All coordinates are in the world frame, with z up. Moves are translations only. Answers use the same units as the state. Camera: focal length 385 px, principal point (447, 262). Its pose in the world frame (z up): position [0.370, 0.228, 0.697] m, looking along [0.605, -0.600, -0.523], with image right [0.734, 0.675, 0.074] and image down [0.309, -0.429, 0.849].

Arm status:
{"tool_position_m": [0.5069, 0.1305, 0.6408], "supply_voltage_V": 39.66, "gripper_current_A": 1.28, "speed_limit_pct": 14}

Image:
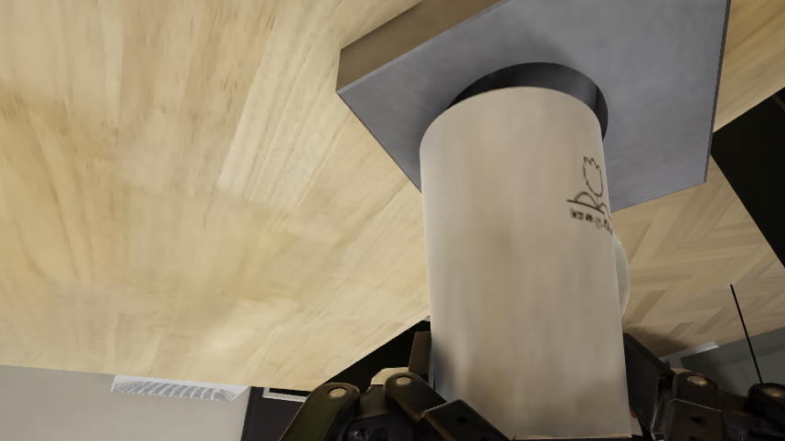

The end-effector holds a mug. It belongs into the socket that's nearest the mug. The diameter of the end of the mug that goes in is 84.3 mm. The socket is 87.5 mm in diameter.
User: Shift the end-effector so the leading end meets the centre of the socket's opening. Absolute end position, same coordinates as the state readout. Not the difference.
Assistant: [0.5171, 0.1317, 0.6302]
